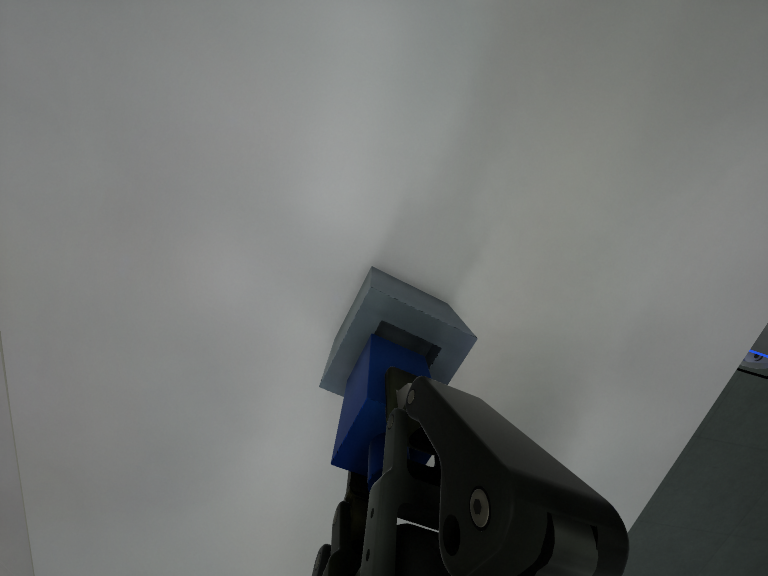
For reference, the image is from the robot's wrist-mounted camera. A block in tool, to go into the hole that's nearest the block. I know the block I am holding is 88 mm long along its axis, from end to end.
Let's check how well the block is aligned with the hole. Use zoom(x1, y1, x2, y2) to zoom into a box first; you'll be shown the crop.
zoom(310, 280, 520, 490)
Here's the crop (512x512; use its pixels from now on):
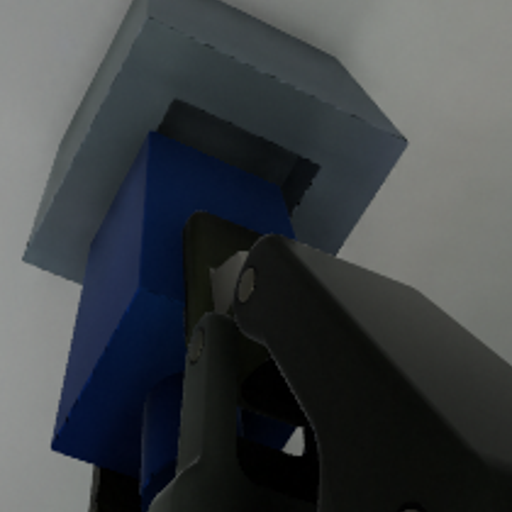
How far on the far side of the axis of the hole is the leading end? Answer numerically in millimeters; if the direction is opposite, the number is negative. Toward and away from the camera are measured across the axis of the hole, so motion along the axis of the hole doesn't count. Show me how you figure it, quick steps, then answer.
Leading end at (183, 216), hole at (210, 200)
Gap along the axis ≈ 0.7 mm
Pushed straight in, it lands at (183, 214)
Its miss has a component of 11.4 px to the far side
Scale that way ≈ 2.84 px/mm
Offset = 11.4 / 2.84 = 4.0 mm
So: 4.0
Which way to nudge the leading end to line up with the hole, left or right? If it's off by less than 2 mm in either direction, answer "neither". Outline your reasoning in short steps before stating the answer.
Leading end at (183, 216), hole at (210, 200)
Gap along the axis ≈ 0.7 mm
Pushed straight in, it lands at (183, 214)
Its miss has a component of 27.9 px left
Scale that way ≈ 3.21 px/mm
Offset = 27.9 / 3.21 = 8.7 mm
So: Right
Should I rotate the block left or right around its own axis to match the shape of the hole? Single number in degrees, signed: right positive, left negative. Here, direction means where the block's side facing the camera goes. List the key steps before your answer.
Across its leading end, its midline runs from (119, 188) to (247, 242)
Matched to the hole, that would run from (119, 187) to (246, 243)
So it's rolled about 1° left
So: 1
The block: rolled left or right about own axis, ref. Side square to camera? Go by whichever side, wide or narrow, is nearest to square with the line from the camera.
Right
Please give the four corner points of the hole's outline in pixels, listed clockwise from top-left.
(174, 97), (322, 166), (243, 293), (100, 233)
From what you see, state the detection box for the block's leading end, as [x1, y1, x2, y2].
[89, 128, 280, 296]
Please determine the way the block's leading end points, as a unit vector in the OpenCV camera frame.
[-0.02, -0.27, 0.96]
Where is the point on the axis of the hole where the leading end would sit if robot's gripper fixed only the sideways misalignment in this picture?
(210, 201)
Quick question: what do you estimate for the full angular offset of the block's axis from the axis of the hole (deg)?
1°
